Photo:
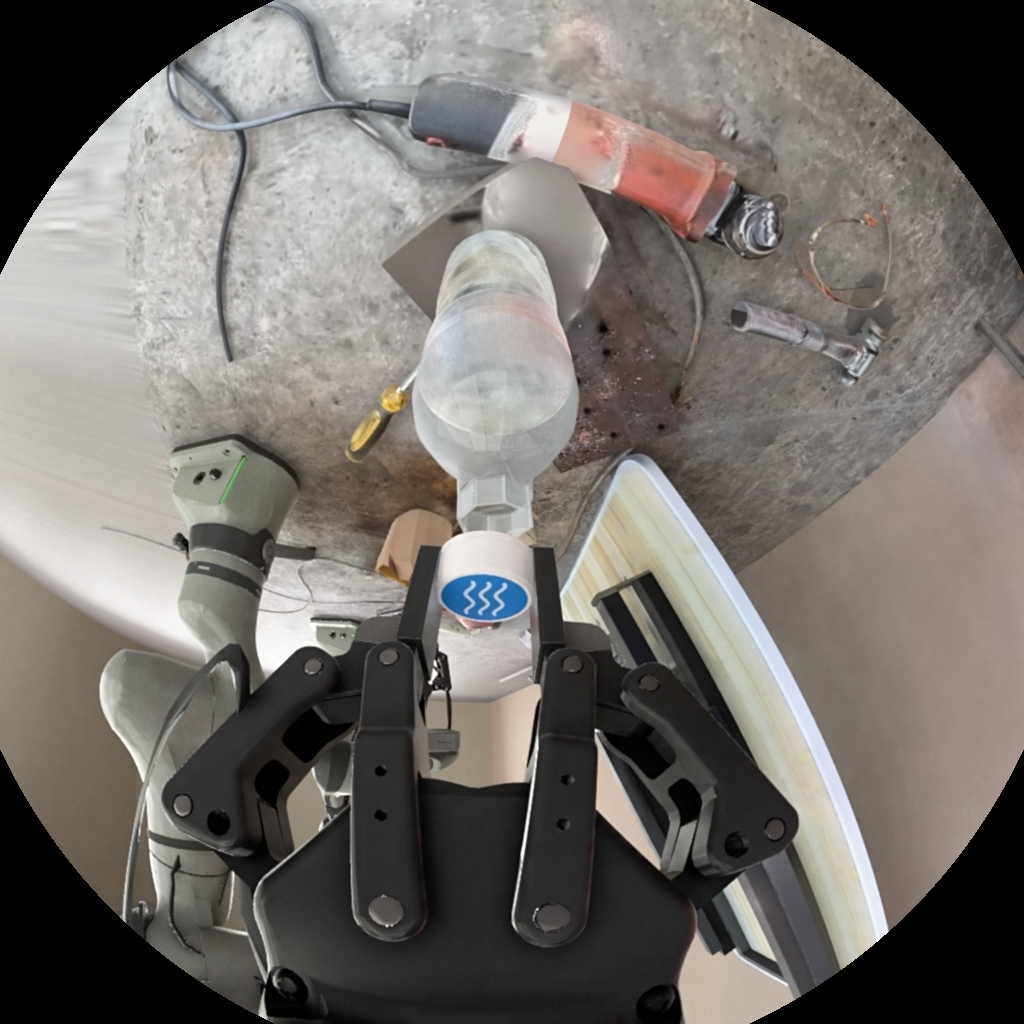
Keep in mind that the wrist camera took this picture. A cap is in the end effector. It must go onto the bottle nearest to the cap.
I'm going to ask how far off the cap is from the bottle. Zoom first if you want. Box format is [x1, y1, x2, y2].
[420, 480, 570, 630]
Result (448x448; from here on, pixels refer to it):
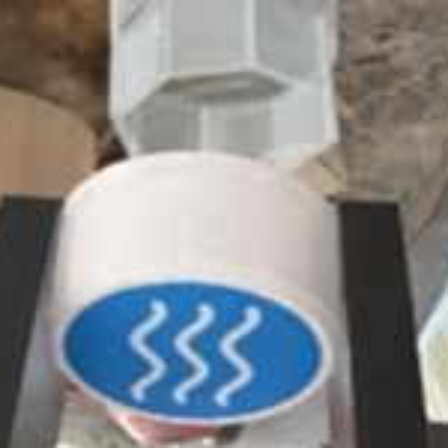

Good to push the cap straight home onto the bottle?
No. Swing the cap's rear end 2.9 deg to the right and 12.1 deg further from the camera, pivoting on its leading end. Move the cap 3.0 mm to the right and 4.2 mm nearer to the camera. Then push it straight on.
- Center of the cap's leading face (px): [199, 248]
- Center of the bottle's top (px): [225, 127]
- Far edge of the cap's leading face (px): [200, 329]
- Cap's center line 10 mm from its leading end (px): [195, 324]
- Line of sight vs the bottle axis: 58.5 deg
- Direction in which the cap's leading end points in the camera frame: [0.01, -0.70, 0.71]
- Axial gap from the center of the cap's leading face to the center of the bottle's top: 13.0 mm
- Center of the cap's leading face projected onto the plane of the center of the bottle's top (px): [199, 146]
